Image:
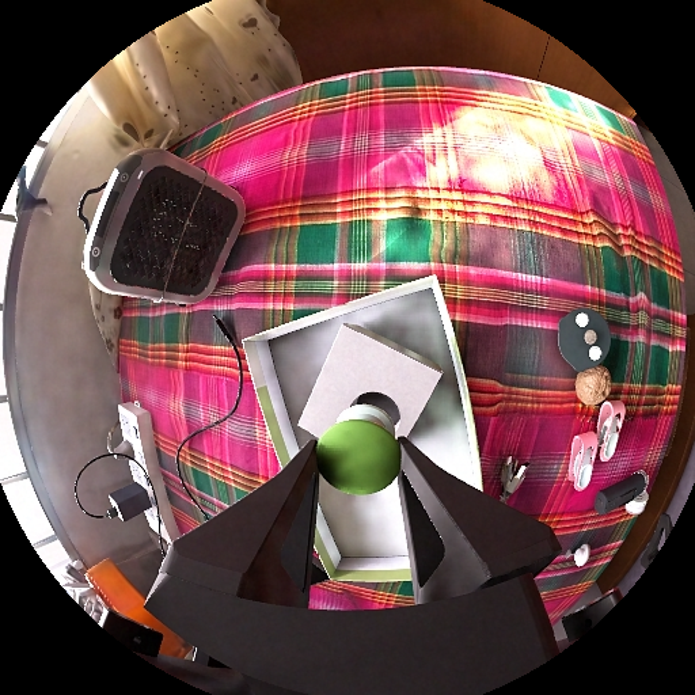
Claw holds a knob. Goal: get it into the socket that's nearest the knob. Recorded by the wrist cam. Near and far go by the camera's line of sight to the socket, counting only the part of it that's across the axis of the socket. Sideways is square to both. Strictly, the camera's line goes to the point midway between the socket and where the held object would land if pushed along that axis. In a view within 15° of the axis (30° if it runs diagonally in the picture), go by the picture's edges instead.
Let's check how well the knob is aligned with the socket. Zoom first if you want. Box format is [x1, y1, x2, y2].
[280, 350, 430, 500]
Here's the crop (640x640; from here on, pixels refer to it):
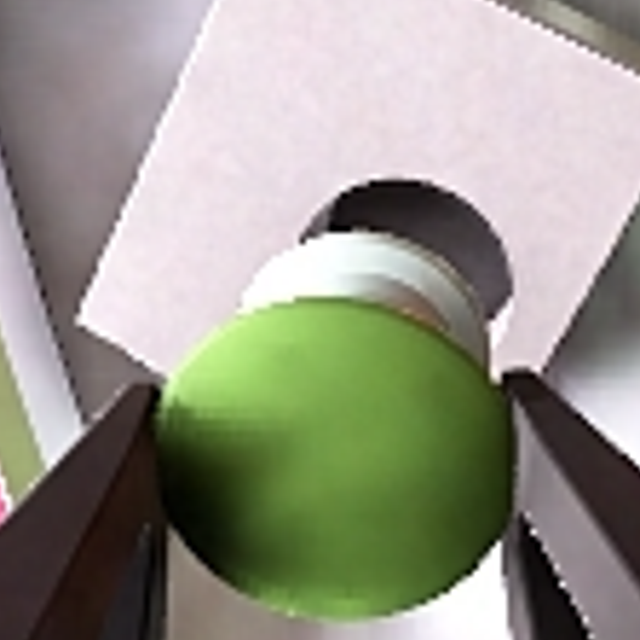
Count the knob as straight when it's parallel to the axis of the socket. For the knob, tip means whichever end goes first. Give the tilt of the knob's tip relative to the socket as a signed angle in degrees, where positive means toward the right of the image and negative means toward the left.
-7.1°
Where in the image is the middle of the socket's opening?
(400, 287)
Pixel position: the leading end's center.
(361, 352)
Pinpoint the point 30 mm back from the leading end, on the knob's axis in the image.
(332, 473)
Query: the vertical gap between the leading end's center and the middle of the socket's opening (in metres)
0.0315 m
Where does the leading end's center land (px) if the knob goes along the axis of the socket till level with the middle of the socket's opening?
(408, 275)
